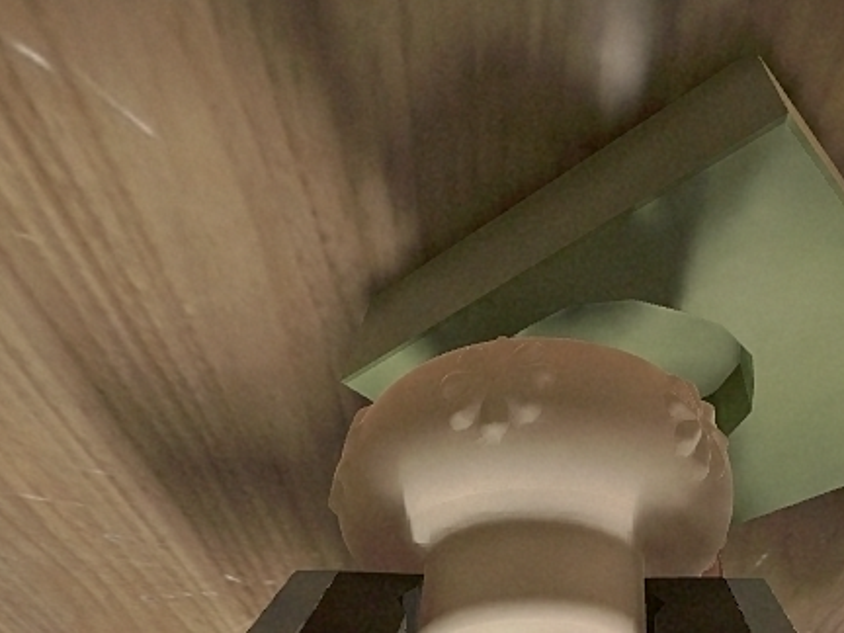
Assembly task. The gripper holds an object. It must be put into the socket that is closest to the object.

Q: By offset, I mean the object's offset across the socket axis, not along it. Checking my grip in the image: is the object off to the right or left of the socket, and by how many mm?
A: Left, 12.9 mm
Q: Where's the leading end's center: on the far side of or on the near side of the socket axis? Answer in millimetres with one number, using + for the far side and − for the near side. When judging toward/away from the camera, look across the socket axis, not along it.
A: -22.2
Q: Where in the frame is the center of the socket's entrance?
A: [618, 396]
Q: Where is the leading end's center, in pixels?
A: [541, 432]
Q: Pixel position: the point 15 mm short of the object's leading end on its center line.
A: [536, 542]
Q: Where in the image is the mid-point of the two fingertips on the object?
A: [532, 630]
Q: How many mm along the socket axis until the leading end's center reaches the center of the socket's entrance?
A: 21.3 mm
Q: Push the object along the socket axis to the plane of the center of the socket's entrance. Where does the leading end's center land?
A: [548, 319]
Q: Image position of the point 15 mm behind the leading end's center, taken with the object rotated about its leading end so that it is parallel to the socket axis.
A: [535, 541]
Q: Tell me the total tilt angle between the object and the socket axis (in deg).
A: 1.0
